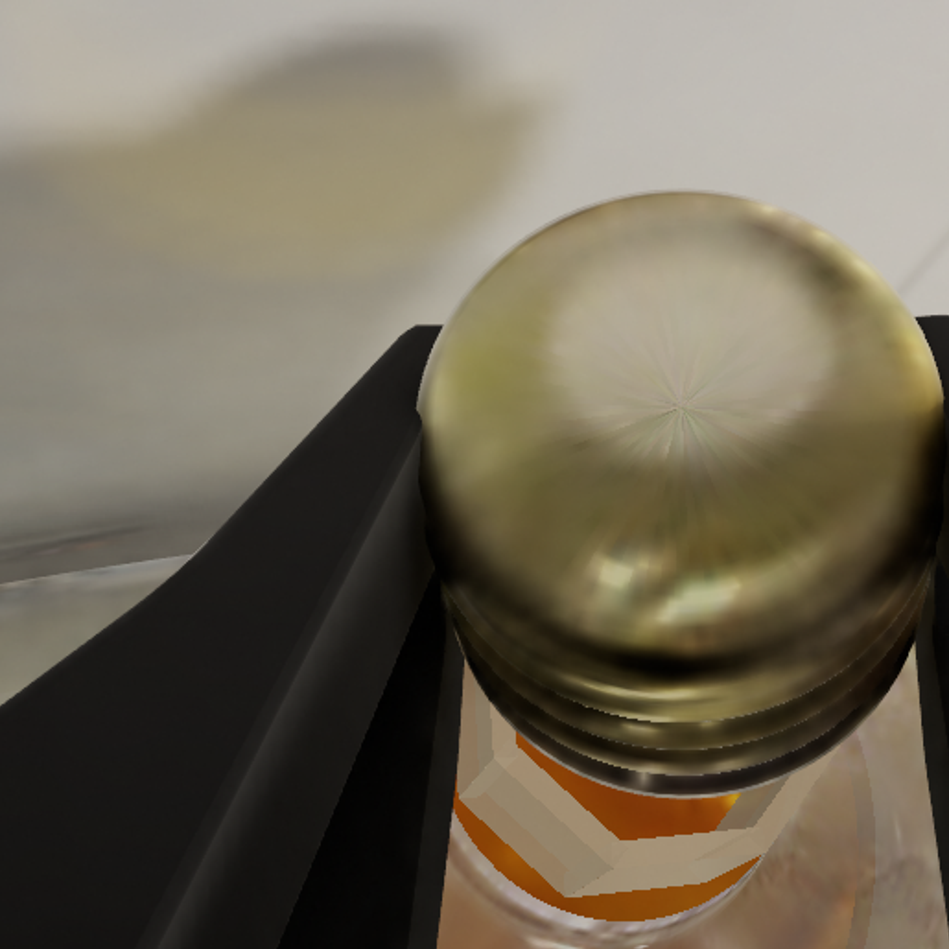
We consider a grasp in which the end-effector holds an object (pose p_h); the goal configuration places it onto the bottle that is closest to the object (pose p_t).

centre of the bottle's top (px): (671, 664)
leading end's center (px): (687, 545)
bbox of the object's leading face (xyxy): [445, 330, 927, 796]
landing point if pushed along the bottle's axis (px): (670, 565)
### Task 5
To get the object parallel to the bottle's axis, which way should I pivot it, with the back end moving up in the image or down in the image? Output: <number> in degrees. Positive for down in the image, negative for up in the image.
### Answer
5.1
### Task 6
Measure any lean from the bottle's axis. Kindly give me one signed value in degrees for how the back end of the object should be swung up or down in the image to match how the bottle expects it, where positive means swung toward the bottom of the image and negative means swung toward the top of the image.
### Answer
+5.1°
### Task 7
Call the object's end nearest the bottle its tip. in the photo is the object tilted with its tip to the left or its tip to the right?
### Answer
right
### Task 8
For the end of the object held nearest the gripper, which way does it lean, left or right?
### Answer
left
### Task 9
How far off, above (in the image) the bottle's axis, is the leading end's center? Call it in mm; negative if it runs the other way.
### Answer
5.9
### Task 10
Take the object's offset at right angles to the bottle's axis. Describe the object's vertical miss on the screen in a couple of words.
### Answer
Too far up
